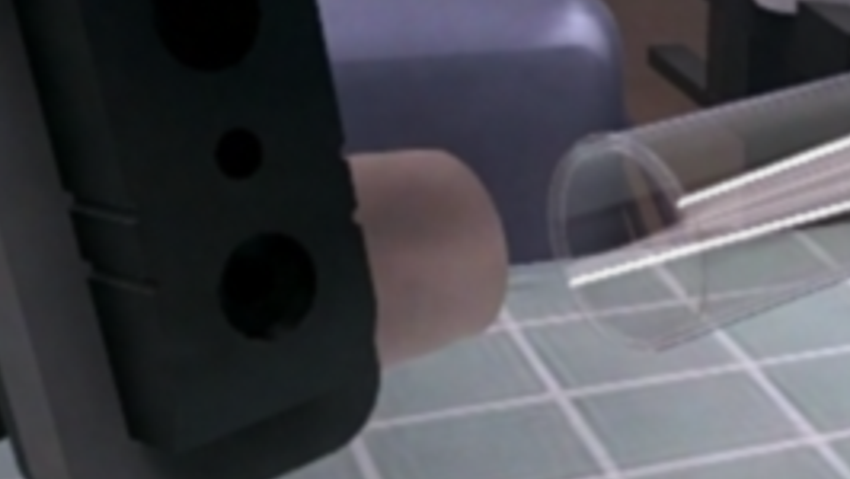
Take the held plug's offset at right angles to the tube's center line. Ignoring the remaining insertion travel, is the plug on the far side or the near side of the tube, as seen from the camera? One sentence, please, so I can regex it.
It is on the far side.
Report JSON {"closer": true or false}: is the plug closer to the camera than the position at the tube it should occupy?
{"closer": false}
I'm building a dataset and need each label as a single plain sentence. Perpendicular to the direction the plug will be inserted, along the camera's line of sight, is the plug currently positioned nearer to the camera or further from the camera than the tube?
It is positioned further from the camera.
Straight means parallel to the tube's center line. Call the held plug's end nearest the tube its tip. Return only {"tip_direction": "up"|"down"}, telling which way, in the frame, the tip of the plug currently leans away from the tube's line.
{"tip_direction": "down"}
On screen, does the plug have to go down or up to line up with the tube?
Down
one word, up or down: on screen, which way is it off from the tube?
up
